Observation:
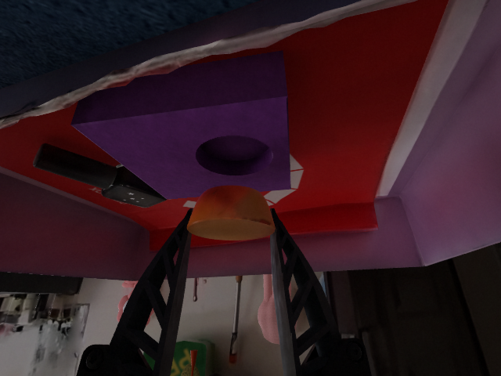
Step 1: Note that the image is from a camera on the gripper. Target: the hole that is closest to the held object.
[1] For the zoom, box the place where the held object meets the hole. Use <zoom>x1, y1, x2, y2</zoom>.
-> <zoom>140, 90, 310, 260</zoom>
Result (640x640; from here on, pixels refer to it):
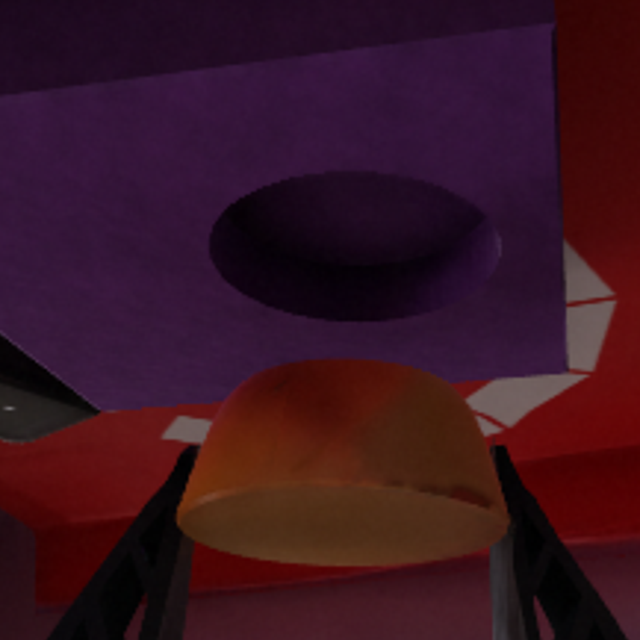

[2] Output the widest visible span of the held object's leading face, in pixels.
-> 245 px

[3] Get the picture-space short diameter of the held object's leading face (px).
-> 89 px

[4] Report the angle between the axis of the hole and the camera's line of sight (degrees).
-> 59°

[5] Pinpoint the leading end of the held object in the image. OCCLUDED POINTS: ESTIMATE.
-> [348, 404]

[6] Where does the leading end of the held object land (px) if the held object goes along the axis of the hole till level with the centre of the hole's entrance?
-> [349, 265]

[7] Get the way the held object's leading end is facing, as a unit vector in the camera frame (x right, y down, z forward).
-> [0.00, -0.92, 0.40]

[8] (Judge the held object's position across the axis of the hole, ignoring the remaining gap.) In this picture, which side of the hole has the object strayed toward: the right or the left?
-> It has strayed toward the left.

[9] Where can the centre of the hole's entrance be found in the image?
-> [356, 257]

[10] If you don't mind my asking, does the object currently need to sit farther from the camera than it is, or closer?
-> closer

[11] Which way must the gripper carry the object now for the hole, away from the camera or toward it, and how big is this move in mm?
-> Toward the camera, 2.3 mm.

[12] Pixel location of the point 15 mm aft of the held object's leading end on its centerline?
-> [345, 519]

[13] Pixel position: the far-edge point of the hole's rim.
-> [355, 321]

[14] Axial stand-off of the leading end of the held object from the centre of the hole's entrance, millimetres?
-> 20.4 mm

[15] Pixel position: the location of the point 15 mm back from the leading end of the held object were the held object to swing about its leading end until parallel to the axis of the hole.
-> [347, 519]
